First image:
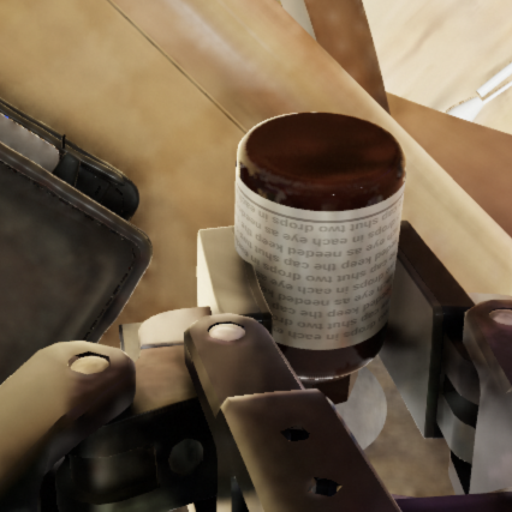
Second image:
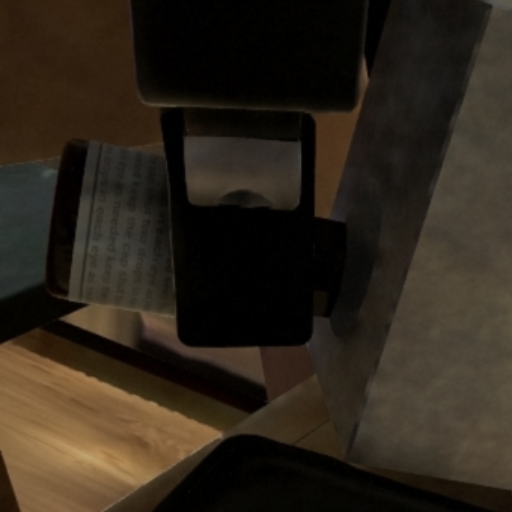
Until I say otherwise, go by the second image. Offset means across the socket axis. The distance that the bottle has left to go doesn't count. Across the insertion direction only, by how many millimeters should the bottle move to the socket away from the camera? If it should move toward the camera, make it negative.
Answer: -2 mm
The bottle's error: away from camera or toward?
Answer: Away from the camera.
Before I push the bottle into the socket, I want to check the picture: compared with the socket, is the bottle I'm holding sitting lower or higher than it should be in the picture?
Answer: lower
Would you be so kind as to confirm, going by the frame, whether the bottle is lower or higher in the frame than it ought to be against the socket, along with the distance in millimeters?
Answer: Lower, 3 mm
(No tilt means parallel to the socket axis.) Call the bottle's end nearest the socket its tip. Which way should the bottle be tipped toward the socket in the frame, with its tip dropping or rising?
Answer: dropping
